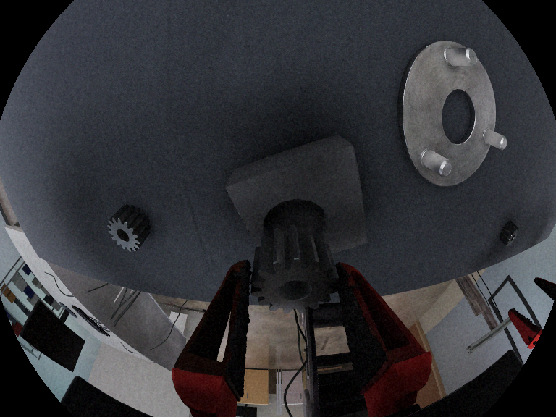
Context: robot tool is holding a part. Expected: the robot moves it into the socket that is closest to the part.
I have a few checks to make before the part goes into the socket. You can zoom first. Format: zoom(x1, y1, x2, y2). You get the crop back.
zoom(230, 150, 410, 330)
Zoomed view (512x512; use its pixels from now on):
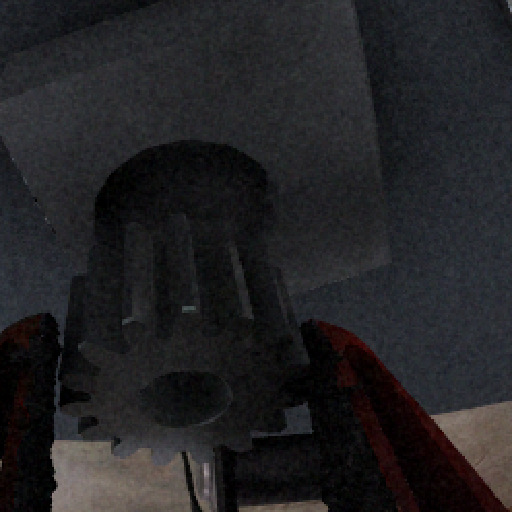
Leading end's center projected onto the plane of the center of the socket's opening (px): (168,210)

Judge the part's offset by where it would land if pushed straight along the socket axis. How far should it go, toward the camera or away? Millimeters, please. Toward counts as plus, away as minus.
-4 mm

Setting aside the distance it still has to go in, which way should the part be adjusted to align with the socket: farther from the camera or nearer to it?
Farther
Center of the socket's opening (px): (187,222)

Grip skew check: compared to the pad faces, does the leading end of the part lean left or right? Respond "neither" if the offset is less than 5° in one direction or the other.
neither
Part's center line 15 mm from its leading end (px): (181,357)
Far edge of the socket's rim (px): (194,289)
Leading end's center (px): (177,301)

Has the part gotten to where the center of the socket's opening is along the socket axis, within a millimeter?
No

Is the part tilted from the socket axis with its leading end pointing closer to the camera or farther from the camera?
Farther

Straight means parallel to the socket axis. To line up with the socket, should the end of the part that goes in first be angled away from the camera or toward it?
toward
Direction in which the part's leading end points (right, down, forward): [0.00, -0.47, 0.88]

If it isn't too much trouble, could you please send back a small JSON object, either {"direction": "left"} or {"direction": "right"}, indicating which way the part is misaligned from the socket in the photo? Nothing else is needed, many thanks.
{"direction": "left"}

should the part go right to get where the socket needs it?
yes
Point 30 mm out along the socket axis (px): (198,311)
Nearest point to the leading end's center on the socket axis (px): (199,313)
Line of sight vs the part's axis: 42°
